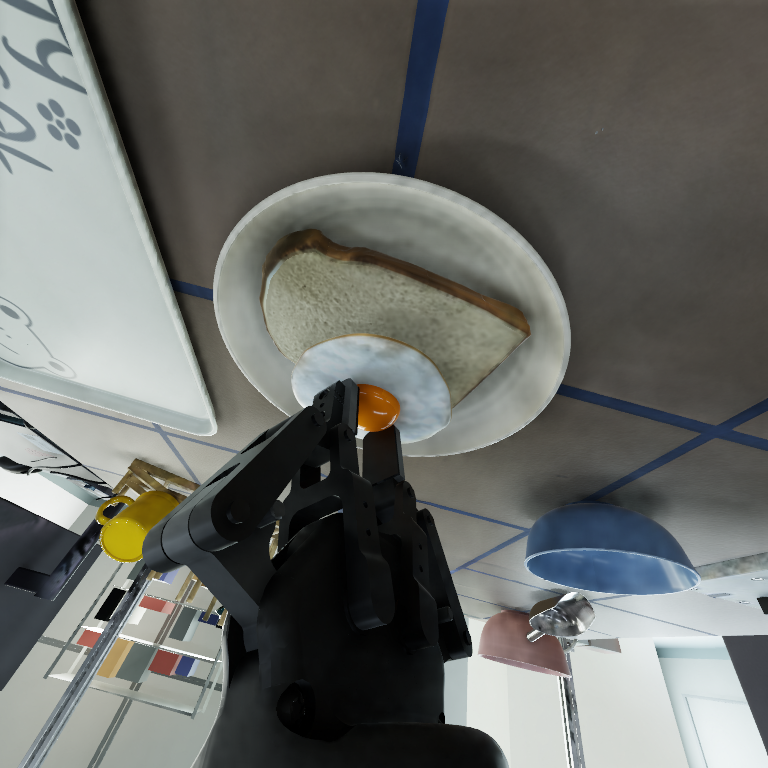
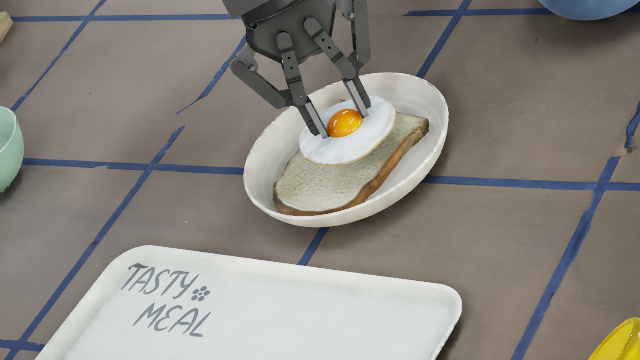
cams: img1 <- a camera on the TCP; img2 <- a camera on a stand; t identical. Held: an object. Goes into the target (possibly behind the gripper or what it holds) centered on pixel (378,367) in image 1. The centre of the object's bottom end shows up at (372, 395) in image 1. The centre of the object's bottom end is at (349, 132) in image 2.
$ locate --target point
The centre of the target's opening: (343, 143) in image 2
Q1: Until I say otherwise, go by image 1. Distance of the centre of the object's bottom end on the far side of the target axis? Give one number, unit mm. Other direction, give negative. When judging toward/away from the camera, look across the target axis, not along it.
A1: 10.9
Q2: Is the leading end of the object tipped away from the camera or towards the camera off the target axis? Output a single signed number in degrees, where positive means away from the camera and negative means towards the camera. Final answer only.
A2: 1.3
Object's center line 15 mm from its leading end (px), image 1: (366, 415)
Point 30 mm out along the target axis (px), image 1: (367, 407)
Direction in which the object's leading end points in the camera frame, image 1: [0.19, -0.72, 0.67]
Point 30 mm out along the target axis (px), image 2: (332, 118)
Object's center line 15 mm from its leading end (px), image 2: (343, 119)
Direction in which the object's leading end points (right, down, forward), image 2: [0.37, 0.74, 0.56]
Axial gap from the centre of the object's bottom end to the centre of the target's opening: 13.1 mm
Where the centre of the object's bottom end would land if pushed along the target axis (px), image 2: (354, 143)
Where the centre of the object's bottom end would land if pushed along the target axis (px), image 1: (376, 379)
